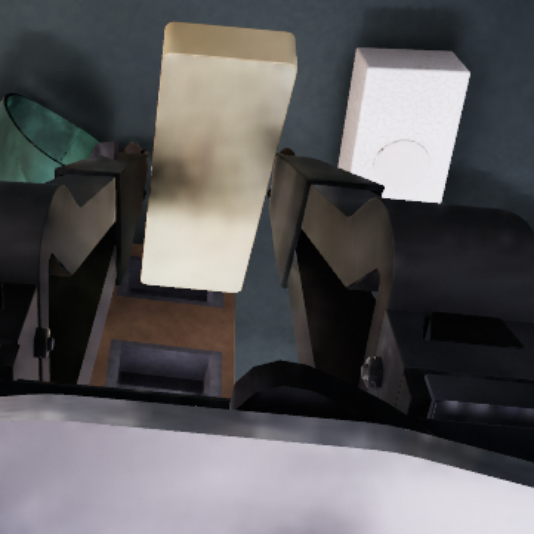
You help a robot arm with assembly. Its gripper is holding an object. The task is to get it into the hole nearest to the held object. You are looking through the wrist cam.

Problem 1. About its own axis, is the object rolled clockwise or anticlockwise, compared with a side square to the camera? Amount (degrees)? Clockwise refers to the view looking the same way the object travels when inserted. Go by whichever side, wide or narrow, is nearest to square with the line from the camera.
Anticlockwise, 6.0 degrees
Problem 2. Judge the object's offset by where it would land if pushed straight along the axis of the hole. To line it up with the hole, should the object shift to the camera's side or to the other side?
the other side
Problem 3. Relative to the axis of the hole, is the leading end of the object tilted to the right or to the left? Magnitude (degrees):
Right, 1.4 degrees
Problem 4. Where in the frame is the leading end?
(191, 273)
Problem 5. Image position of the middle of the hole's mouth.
(165, 369)
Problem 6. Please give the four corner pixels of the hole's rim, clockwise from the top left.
(121, 344), (211, 355), (209, 394), (117, 383)
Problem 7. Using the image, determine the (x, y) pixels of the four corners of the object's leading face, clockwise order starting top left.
(143, 253), (240, 262), (240, 293), (140, 284)
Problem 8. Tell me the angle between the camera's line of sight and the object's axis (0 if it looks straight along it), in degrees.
36.0 degrees
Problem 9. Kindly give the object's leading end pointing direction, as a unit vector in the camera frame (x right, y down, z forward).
[-0.06, 0.66, 0.75]
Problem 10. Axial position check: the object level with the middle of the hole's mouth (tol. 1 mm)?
No
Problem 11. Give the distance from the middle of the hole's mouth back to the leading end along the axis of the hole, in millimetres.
68.2 mm
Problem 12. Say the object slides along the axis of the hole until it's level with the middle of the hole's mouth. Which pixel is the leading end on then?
(164, 397)
